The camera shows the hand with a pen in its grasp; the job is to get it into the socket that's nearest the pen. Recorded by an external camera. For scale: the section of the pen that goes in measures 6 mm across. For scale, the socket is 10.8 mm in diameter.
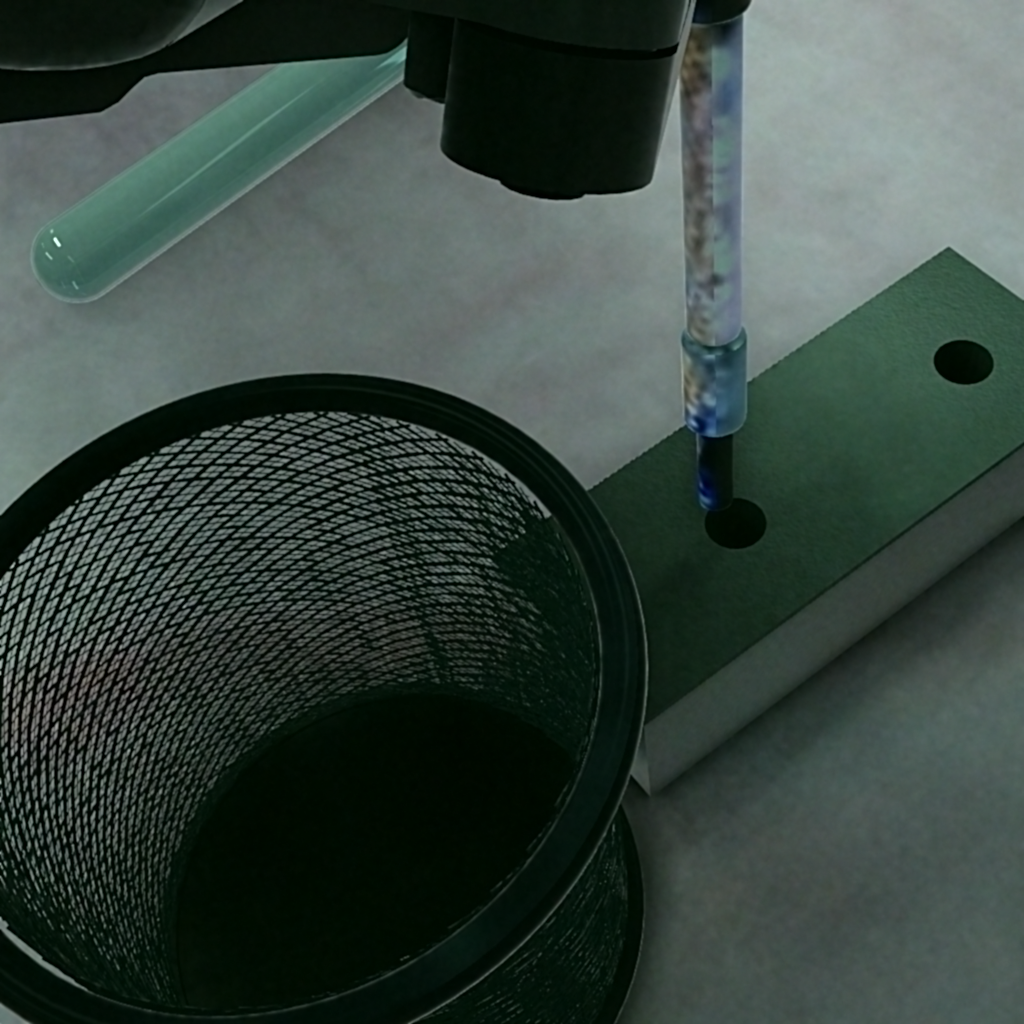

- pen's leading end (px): (715, 501)
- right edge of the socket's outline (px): (766, 523)
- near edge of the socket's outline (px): (735, 549)
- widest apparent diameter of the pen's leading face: 35 px
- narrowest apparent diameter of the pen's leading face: 25 px
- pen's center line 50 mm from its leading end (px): (713, 264)
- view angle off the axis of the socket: 34°
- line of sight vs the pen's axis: 45°
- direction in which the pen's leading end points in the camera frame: [0.11, 0.70, 0.71]

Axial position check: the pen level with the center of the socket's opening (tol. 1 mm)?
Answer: no
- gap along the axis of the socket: 7.3 mm
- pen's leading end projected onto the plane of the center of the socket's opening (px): (715, 525)
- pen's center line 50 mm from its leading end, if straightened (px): (715, 305)

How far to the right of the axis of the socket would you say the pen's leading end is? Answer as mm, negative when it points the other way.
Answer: -3.4

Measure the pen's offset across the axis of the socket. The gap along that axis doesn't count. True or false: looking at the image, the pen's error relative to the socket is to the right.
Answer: False

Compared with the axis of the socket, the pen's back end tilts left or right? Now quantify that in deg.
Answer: 0°

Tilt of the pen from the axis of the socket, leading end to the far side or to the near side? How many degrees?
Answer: near side, 10°
